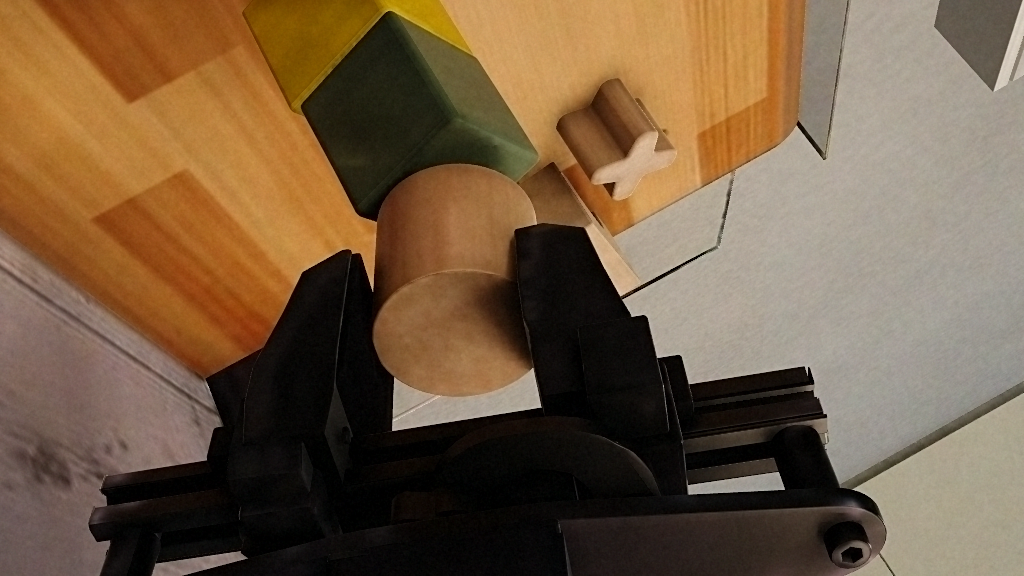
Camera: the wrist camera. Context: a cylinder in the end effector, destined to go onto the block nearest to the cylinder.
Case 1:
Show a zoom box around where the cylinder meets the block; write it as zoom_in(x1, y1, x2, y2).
zoom_in(300, 0, 740, 440)
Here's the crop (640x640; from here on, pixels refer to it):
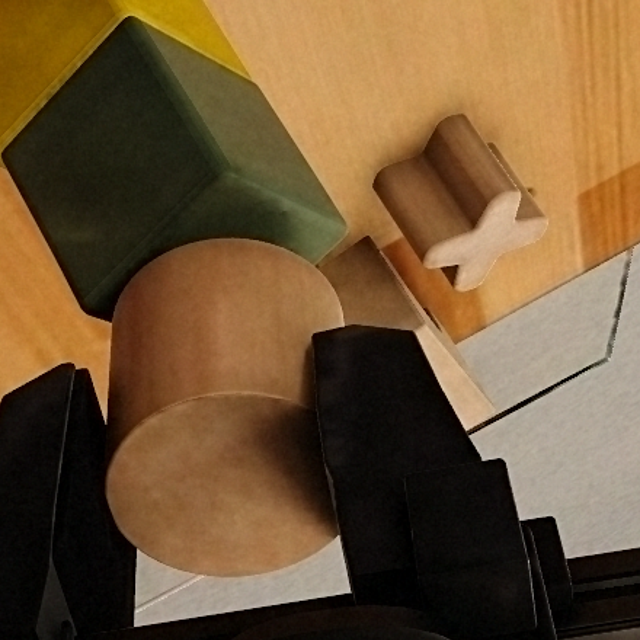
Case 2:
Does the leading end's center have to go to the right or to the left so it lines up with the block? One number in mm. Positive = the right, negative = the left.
3
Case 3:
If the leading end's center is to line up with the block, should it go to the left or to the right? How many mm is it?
3 mm right
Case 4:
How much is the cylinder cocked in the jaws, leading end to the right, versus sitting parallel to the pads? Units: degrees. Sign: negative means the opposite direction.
0
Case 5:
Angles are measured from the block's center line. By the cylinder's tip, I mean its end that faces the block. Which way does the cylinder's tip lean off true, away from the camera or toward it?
Away
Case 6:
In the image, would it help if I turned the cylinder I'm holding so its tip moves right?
No
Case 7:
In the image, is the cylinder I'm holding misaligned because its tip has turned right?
Yes
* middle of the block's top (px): [222, 274]
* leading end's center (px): [228, 331]
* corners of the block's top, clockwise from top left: [78, 317], [228, 171], [357, 233], [217, 361]
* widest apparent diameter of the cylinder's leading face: 232 px
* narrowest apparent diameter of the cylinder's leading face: 178 px
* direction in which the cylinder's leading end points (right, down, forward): [-0.06, -0.66, 0.75]
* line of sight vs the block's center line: 57°
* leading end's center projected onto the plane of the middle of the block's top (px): [201, 283]
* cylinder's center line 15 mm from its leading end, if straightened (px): [281, 425]
